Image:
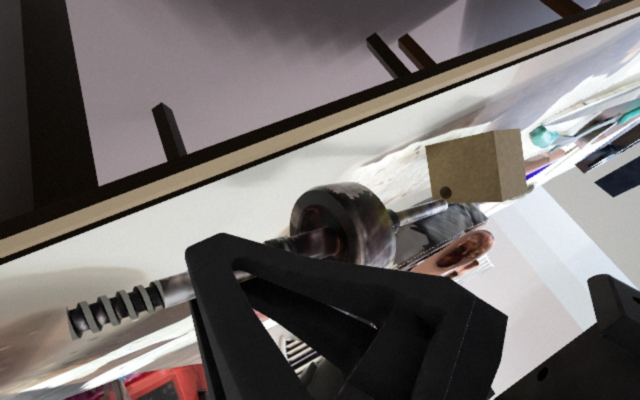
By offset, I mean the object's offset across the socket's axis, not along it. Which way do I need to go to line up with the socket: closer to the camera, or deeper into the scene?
Deeper into the scene.

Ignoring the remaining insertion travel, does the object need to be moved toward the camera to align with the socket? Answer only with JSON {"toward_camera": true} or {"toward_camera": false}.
{"toward_camera": false}

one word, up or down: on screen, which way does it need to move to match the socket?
up

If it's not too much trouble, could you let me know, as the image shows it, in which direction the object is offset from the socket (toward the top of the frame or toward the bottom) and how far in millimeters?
Toward the bottom of the frame, 6.9 mm

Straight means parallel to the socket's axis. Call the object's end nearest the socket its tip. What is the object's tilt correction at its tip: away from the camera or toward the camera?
The tip needs 5.2° toward the camera.

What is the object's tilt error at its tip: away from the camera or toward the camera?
The tip is off by 5.2° away from the camera.

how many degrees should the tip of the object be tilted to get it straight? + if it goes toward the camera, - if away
+5.2°
